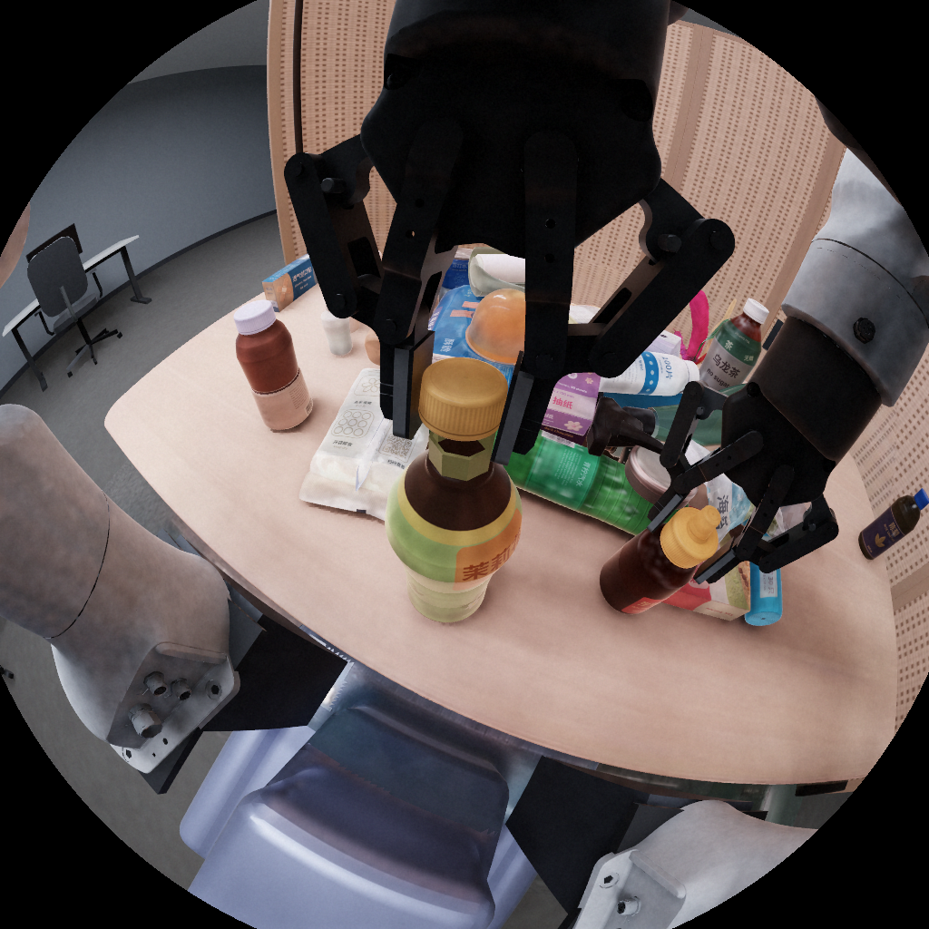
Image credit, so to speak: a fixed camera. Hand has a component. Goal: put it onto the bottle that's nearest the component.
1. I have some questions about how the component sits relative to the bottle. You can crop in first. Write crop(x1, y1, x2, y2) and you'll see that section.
crop(410, 370, 550, 510)
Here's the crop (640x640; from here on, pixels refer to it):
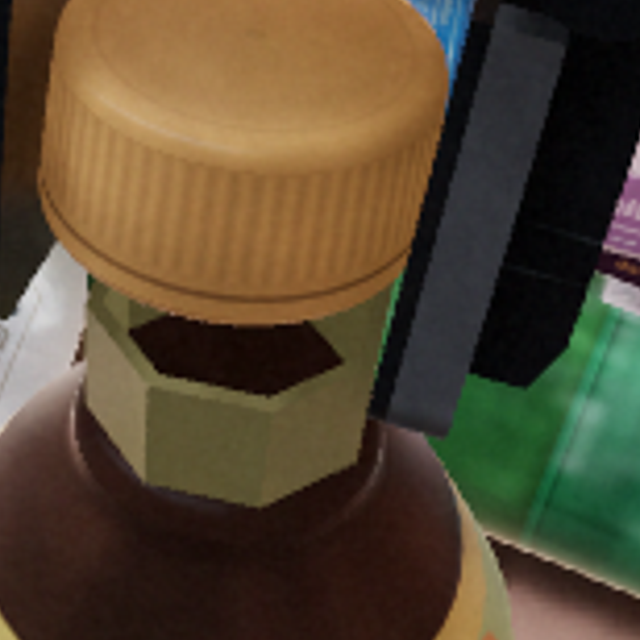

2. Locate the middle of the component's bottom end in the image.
(231, 198)

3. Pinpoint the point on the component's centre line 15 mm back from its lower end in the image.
(252, 49)

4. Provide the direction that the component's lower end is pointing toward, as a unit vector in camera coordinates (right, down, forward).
[-0.11, 0.67, 0.74]

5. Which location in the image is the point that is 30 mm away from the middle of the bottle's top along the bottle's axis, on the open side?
(271, 1)

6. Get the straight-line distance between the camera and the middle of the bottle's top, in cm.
13.5 cm

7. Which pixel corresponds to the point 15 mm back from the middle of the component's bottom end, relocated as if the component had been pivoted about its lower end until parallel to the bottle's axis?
(245, 56)

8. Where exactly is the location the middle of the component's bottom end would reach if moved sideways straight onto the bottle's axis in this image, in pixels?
(248, 230)

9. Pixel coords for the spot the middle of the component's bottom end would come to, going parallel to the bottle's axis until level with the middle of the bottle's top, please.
(226, 258)

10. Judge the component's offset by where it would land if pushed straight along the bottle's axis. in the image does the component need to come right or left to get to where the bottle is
right

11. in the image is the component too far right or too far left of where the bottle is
too far left

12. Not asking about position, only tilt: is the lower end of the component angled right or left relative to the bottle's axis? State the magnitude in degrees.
left, 2°

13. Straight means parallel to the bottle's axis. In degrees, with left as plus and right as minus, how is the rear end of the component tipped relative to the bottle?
-2°

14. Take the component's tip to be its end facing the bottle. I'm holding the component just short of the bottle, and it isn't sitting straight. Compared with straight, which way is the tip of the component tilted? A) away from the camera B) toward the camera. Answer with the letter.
B

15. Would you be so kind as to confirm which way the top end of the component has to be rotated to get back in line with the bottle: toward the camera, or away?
Toward

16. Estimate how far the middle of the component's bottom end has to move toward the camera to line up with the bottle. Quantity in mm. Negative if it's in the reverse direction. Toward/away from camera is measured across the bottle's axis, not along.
3.5
